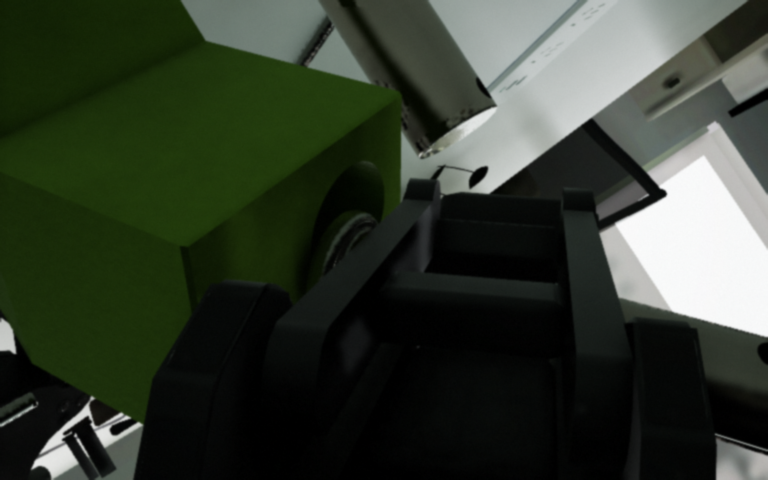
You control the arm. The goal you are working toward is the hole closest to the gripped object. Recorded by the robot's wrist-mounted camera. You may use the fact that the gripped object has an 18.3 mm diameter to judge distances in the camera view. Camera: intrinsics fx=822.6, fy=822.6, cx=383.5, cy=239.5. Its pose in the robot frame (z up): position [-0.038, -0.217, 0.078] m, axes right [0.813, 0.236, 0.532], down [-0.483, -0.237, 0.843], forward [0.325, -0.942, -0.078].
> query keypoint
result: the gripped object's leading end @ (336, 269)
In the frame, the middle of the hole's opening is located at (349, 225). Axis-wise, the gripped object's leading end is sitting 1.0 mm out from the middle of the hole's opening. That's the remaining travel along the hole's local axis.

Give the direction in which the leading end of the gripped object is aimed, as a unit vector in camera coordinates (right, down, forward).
[-0.89, -0.24, 0.38]

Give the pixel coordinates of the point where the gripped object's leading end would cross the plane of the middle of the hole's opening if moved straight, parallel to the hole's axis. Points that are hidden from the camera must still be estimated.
(330, 267)

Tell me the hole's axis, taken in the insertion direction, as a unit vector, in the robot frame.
[-0.40, -0.54, -0.74]

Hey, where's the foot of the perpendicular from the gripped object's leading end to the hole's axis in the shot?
(355, 227)

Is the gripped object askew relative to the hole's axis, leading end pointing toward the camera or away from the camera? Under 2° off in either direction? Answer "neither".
Toward

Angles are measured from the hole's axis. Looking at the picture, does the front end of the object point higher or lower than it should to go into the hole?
lower

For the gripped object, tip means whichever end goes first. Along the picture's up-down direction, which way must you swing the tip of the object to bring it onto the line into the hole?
Upward

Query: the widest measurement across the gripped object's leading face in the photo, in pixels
125 px

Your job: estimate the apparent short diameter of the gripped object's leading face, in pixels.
53 px

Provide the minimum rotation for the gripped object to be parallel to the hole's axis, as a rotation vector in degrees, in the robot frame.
[0, -4, 3]

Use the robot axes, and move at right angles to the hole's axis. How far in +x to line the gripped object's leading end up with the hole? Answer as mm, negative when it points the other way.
5.6

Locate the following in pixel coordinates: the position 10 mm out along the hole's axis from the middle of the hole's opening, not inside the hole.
(407, 245)

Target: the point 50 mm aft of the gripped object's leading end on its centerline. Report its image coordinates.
(689, 372)

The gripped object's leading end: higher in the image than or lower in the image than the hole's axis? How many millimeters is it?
Lower, 6.8 mm

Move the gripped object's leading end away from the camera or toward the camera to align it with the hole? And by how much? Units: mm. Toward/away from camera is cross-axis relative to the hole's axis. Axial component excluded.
Away, 0.9 mm

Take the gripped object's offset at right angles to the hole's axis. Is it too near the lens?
Yes

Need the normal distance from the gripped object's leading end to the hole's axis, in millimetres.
6.9 mm
